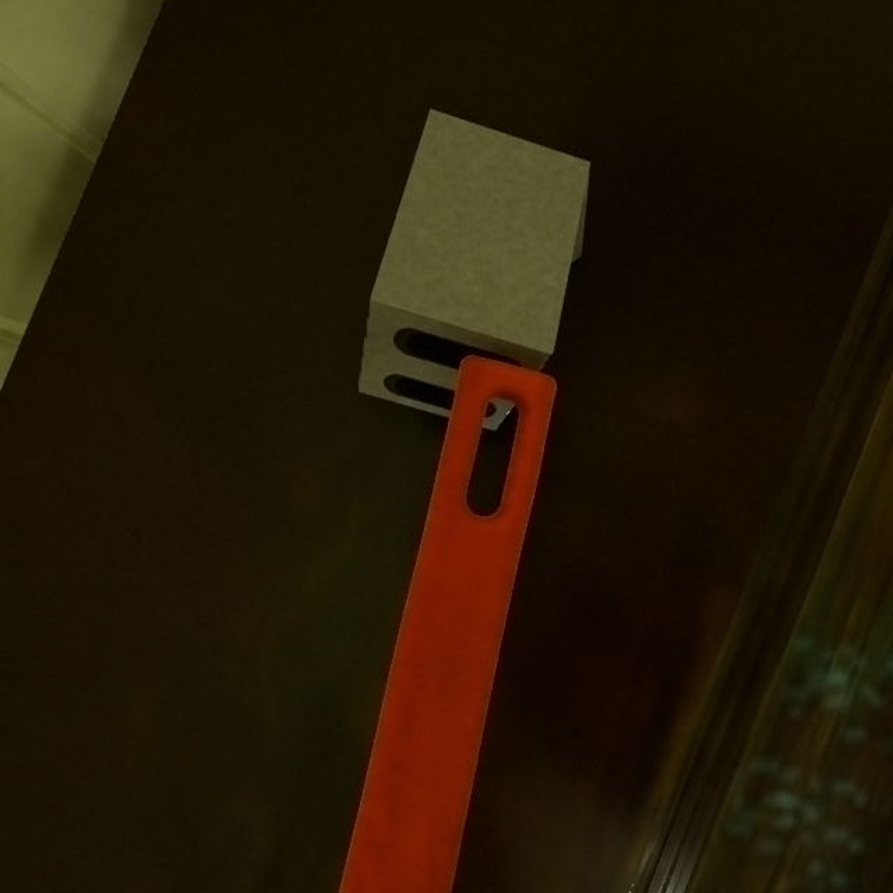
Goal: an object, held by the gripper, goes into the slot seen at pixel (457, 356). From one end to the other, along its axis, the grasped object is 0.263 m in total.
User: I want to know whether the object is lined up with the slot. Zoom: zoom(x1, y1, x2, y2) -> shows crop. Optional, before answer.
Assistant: zoom(260, 180, 750, 670)
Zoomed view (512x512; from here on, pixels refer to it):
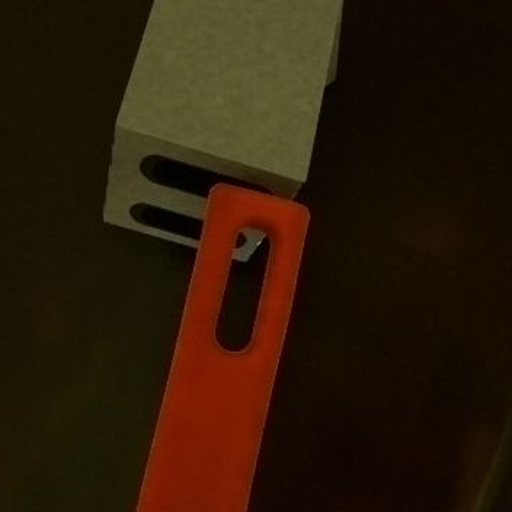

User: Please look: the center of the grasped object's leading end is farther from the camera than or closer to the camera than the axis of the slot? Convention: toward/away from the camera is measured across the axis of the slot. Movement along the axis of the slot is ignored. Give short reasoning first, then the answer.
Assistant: Leading end at [261, 194], slot at [206, 184]
Gap along the axis ≈ 3.6 mm
Pushed straight in, it lands at [265, 178]
Its miss has a component of 18.7 px closer to the camera
Scale that way ≈ 2.3 px/mm
Offset = 18.7 / 2.3 = 8.1 mm
=> closer

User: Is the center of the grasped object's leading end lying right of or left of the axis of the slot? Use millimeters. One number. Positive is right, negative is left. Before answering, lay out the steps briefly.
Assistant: Leading end at [261, 194], slot at [206, 184]
Gap along the axis ≈ 3.6 mm
Pushed straight in, it lands at [265, 178]
Its miss has a component of 55.5 px right
Scale that way ≈ 4.68 px/mm
Offset = 55.5 / 4.68 = 11.9 mm
=> 11.9

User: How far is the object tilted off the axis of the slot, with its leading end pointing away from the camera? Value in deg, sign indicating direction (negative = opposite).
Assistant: -7

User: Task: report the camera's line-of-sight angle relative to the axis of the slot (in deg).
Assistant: 62°

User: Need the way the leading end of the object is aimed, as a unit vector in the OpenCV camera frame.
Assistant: [0.22, -0.95, 0.23]

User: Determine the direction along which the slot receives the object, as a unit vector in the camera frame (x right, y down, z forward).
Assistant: [0.22, -0.91, 0.35]

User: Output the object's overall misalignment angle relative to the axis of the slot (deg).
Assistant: 7°
